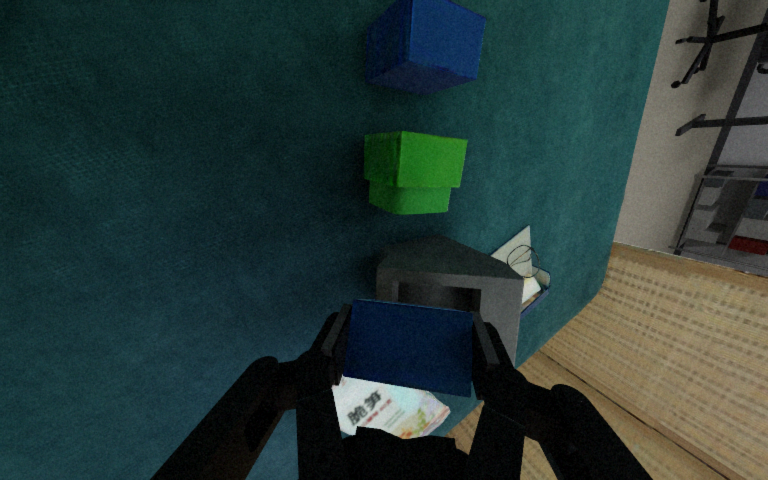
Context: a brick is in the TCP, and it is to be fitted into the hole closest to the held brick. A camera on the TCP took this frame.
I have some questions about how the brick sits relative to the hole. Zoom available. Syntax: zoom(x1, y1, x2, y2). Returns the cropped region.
zoom(300, 260, 520, 480)
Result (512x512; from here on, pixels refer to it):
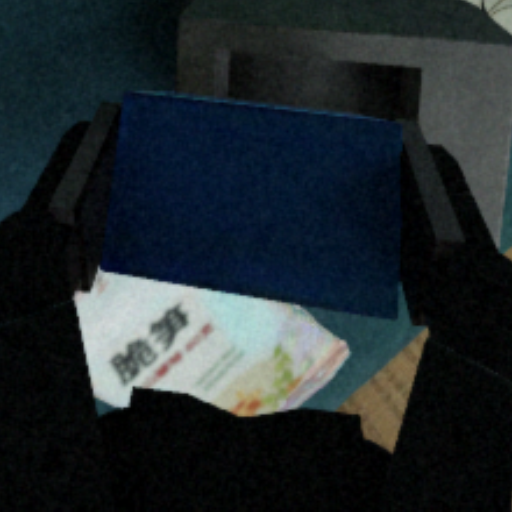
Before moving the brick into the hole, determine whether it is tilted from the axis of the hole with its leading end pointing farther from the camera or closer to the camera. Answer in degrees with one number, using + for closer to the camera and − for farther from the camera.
-23
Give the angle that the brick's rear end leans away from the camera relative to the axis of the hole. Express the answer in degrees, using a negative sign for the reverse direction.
-23
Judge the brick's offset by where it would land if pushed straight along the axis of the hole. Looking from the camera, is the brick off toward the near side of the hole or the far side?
Far side
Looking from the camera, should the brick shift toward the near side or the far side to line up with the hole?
Near side
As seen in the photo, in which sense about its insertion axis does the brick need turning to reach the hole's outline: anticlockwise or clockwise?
anticlockwise
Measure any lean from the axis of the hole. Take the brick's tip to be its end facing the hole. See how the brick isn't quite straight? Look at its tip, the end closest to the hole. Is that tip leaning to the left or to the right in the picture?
Left
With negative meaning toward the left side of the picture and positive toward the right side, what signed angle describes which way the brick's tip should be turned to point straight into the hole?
+3°
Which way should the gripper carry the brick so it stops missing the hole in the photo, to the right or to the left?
It should carry it to the right.
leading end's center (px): [249, 161]
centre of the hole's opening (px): [311, 118]
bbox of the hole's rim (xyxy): [210, 49, 422, 191]
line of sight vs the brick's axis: 6°
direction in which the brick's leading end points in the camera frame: [0.10, 0.24, 0.97]
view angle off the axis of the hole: 25°
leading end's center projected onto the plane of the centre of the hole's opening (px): [254, 141]
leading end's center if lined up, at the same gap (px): [310, 137]
